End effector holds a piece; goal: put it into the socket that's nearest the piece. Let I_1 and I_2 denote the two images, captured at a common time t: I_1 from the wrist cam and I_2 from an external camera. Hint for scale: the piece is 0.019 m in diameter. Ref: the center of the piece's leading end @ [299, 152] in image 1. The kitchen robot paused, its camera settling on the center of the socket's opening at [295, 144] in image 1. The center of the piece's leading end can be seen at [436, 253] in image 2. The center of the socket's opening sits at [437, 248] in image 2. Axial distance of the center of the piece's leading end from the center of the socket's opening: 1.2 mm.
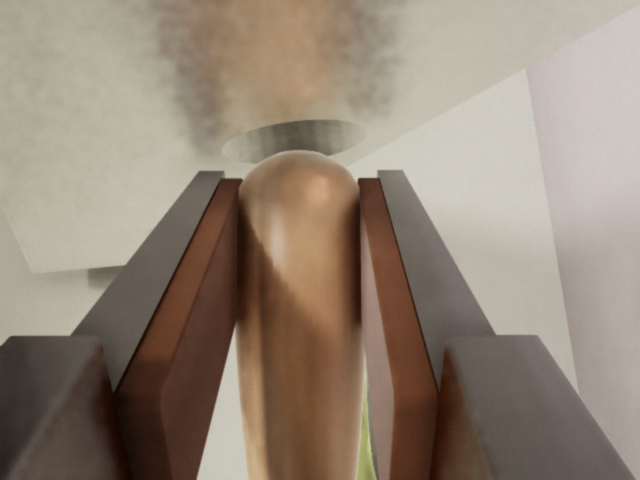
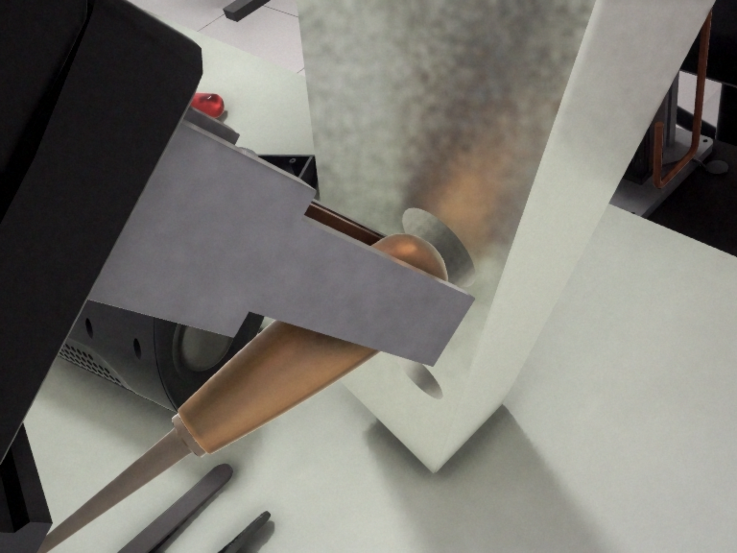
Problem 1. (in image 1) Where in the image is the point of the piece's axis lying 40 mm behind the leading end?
[299, 434]

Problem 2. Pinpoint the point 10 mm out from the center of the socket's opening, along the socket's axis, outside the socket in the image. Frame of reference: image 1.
[303, 212]

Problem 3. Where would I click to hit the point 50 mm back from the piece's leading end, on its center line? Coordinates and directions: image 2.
[240, 399]

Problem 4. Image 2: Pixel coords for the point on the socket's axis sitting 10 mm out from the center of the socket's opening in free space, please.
[404, 277]

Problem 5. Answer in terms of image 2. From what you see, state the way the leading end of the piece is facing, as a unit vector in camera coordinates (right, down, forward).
[0.79, -0.58, 0.22]

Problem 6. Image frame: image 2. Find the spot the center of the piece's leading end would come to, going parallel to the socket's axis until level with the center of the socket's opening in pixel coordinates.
[440, 250]

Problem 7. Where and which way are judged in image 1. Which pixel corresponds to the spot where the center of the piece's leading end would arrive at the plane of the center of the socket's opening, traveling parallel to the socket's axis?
[298, 144]

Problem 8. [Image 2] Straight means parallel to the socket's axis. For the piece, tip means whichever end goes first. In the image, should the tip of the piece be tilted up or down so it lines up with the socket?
up

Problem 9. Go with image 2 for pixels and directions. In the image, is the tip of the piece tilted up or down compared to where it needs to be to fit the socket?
down

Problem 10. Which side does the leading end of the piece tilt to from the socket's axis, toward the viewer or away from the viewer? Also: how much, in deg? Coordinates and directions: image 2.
Toward, 6 degrees

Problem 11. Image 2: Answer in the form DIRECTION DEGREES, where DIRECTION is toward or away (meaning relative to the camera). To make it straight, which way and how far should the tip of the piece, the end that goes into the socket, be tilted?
away 6
